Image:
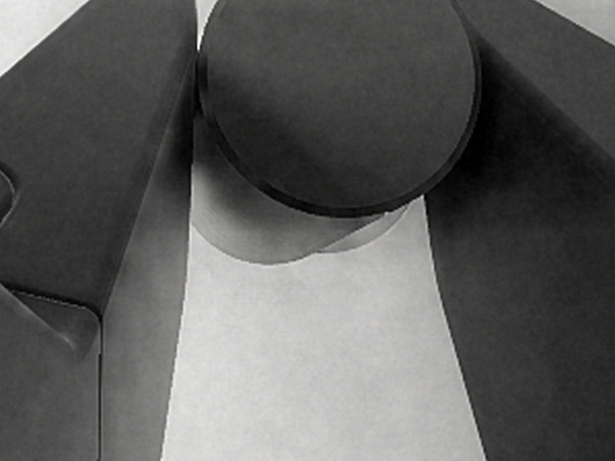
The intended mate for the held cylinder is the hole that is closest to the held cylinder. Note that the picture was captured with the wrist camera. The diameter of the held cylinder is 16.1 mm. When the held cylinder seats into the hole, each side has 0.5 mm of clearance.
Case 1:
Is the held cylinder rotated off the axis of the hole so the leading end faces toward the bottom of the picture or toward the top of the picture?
down
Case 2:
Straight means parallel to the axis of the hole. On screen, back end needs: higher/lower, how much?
Lower, 18°
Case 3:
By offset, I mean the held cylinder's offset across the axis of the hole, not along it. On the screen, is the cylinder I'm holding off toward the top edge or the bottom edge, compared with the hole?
top
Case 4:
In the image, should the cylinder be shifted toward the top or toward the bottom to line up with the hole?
Toward the bottom
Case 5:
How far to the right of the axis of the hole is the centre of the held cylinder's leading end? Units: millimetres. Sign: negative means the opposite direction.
-6.0
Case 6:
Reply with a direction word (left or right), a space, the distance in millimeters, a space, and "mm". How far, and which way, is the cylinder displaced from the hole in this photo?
left 6.0 mm
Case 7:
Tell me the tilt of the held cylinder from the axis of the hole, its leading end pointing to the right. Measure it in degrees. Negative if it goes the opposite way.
-1
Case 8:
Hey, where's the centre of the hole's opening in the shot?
(325, 158)
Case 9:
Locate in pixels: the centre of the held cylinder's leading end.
(266, 168)
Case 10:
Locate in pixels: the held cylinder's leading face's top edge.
(264, 75)
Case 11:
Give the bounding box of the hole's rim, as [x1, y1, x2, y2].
[231, 64, 420, 252]
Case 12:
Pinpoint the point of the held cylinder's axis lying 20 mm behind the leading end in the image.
(289, 138)
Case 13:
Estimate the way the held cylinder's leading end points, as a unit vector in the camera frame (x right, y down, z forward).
[0.00, 0.29, 0.96]
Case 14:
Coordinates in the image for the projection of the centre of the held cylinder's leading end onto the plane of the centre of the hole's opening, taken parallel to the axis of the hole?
(259, 149)
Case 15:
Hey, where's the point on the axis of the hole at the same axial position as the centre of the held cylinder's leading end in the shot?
(336, 178)
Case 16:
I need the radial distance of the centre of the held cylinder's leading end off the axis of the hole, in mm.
6.1
